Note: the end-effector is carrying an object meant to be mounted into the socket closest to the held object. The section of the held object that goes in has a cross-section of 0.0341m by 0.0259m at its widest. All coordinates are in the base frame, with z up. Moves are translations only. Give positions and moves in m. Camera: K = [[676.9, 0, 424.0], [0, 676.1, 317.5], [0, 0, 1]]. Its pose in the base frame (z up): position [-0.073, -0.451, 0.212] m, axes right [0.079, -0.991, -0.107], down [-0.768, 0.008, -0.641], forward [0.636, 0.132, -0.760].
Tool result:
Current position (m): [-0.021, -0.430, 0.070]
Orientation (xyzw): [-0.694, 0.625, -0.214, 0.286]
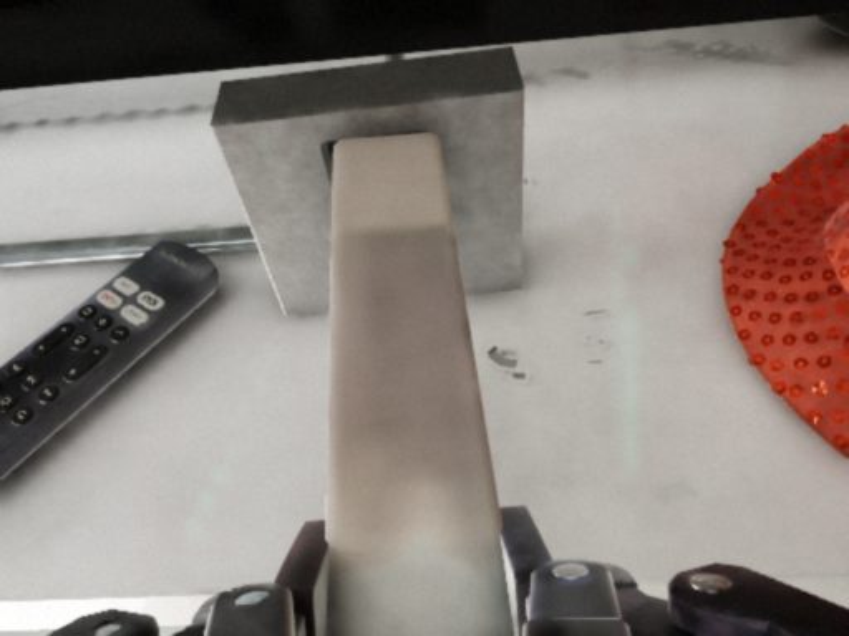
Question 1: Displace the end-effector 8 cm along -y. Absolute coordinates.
[-0.021, -0.510, 0.070]

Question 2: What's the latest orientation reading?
[-0.694, 0.625, -0.214, 0.286]

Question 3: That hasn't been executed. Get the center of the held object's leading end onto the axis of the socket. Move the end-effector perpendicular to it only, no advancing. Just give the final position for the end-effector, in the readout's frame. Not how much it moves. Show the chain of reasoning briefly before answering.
Now at [-0.021, -0.430, 0.070]
Move by [0.000, 0.004, -0.004]
x: -0.021 + 0.000 = -0.021
y: -0.430 + 0.004 = -0.426
z: 0.070 - 0.004 = 0.066
So: [-0.021, -0.426, 0.066]
